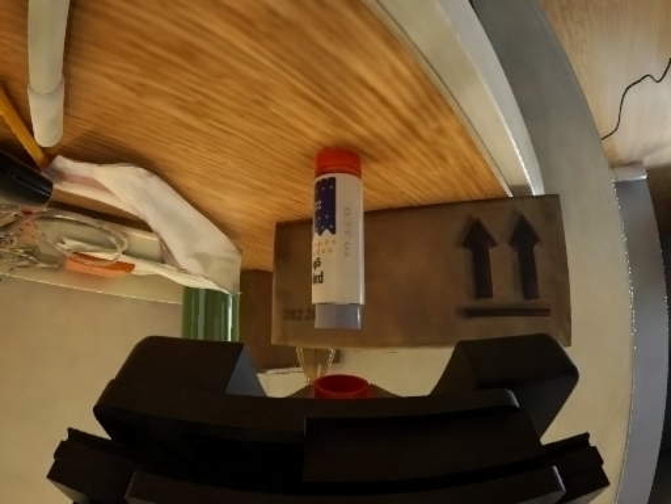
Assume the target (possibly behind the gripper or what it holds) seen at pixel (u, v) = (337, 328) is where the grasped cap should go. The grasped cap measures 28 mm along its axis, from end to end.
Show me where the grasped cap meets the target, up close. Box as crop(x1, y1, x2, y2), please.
crop(280, 290, 420, 430)
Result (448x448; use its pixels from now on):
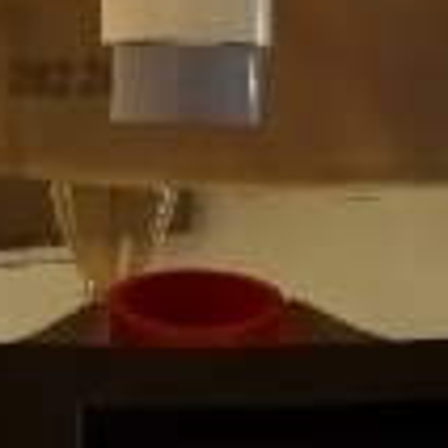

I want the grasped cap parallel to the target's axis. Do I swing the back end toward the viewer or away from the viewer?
toward

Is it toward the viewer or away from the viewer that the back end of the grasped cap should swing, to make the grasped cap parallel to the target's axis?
toward

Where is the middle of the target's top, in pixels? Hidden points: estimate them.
x=185, y=122

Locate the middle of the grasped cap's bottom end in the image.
x=195, y=297

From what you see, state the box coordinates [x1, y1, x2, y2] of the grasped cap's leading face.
[105, 268, 285, 332]

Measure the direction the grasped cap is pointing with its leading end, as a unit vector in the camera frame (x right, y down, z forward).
[0.02, -1.00, 0.02]

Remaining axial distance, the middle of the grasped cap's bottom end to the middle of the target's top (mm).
26.8 mm

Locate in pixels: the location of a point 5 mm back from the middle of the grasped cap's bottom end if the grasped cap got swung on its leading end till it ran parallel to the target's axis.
x=195, y=329

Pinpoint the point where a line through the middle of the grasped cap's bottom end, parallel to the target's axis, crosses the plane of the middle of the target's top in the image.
x=199, y=122

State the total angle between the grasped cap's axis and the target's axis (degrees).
12

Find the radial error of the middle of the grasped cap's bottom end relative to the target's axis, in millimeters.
2.4
